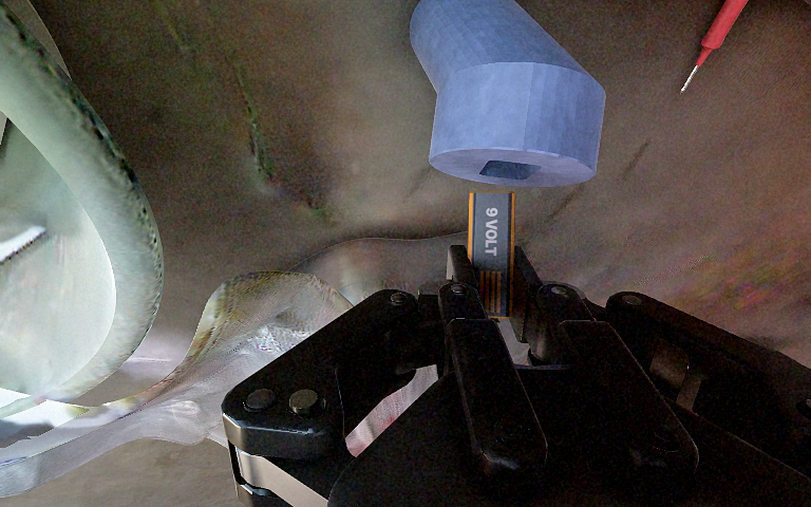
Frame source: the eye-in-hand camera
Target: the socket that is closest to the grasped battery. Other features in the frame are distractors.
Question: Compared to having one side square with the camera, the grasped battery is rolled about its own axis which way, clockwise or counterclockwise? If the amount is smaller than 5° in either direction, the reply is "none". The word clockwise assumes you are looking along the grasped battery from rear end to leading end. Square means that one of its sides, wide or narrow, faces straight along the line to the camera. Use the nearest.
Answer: none
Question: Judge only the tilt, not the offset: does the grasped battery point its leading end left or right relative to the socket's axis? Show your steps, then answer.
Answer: Leading end at (490, 196)
30 mm back along its center line: (488, 274)
If it were straight, that would be at (480, 273)
The difference has a component of 8.3 px right
At about 2.65 px/mm, that's 8.3 / 2.65 = 3.1 mm
Its rear end leans asin(3.1 / 30) = 6° that way, so its leading end points left
Answer: Left
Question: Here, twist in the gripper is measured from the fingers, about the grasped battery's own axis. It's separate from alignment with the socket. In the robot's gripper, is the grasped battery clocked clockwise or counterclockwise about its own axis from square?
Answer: Counterclockwise
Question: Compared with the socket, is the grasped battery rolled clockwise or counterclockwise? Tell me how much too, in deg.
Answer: 7° counterclockwise
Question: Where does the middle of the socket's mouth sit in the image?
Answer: (508, 170)
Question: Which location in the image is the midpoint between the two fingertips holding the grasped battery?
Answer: (482, 267)
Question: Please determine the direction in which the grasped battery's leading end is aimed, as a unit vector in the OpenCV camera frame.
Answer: [0.03, -1.00, 0.01]
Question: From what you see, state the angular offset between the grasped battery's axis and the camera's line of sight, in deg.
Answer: 82
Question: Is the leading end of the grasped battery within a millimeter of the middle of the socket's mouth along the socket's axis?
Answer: No
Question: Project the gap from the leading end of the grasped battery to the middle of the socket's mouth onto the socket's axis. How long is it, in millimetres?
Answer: 9.4 mm
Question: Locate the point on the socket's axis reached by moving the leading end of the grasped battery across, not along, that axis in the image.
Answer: (504, 195)
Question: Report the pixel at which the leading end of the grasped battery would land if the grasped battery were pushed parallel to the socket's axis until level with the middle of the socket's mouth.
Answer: (493, 171)
